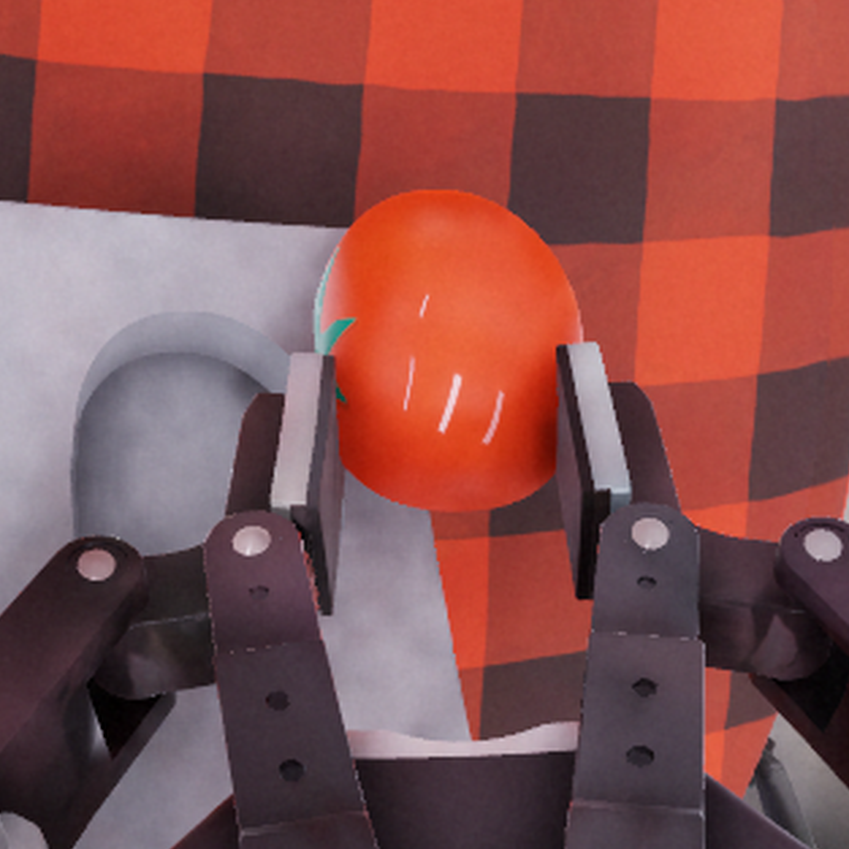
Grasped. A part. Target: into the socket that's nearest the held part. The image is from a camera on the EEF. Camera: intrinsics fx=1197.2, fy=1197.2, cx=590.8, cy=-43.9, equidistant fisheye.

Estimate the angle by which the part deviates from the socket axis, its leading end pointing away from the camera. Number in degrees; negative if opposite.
-8.6
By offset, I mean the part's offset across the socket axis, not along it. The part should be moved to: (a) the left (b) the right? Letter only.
a
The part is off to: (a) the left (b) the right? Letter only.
b
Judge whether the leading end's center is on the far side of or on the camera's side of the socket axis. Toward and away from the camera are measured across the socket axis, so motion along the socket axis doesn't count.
far side
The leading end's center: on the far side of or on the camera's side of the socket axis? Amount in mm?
far side, 31.3 mm
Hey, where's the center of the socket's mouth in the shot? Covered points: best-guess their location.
(207, 473)
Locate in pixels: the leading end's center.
(444, 363)
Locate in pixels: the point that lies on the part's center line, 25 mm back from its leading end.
(469, 263)
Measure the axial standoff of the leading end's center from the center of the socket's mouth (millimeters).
19.5 mm
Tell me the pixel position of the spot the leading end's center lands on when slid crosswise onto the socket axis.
(223, 431)
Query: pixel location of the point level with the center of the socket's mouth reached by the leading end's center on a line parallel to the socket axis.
(412, 408)
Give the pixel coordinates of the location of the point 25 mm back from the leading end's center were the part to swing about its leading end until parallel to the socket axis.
(492, 294)
